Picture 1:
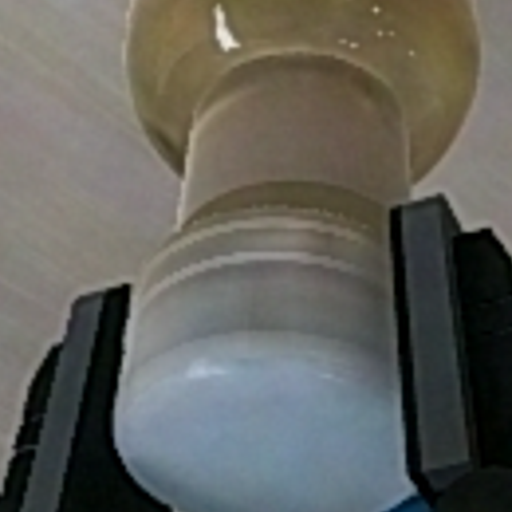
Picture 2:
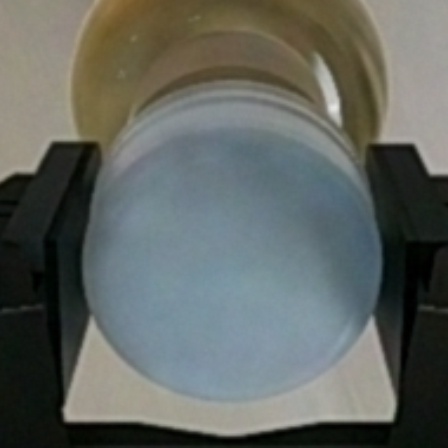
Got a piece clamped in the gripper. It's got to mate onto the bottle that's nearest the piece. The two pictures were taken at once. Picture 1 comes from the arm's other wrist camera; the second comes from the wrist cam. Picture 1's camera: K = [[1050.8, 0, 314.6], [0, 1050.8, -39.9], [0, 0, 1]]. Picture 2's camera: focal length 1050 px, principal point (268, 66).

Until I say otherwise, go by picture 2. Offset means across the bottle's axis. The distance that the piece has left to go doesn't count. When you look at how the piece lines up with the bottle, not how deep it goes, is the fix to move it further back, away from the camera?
No
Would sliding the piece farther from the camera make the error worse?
Yes
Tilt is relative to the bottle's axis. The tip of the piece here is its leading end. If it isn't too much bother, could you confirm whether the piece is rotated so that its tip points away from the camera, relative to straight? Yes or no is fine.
No
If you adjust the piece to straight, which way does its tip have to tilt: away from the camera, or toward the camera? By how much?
Away from the camera, 1.6 degrees
